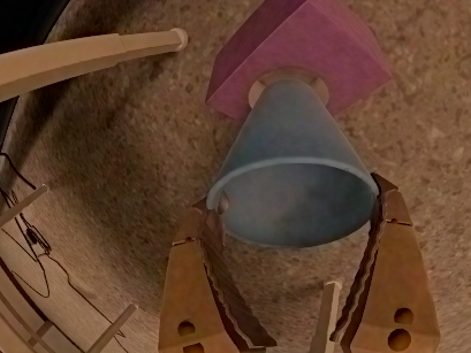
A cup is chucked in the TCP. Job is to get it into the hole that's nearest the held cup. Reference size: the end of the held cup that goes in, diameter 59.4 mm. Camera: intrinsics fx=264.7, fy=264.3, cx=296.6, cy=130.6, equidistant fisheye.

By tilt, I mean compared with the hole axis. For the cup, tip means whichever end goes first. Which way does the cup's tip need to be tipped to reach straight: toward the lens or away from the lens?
Toward the lens, by 12°.

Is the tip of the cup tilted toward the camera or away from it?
away

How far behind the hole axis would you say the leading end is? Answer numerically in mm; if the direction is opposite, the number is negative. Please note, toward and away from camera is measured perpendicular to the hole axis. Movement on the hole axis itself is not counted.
-4.6

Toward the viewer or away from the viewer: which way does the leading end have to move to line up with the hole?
Away

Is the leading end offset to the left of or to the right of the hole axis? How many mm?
Left, 0.8 mm

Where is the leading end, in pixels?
[287, 102]

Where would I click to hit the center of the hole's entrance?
[288, 99]

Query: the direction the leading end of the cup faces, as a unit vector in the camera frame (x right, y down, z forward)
[-0.05, -0.67, 0.74]

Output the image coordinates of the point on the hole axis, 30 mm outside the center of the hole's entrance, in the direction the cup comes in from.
[290, 131]

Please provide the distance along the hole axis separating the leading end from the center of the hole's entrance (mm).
6.9 mm

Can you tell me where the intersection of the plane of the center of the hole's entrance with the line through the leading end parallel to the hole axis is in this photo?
[287, 95]

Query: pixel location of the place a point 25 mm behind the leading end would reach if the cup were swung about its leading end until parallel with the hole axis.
[289, 129]
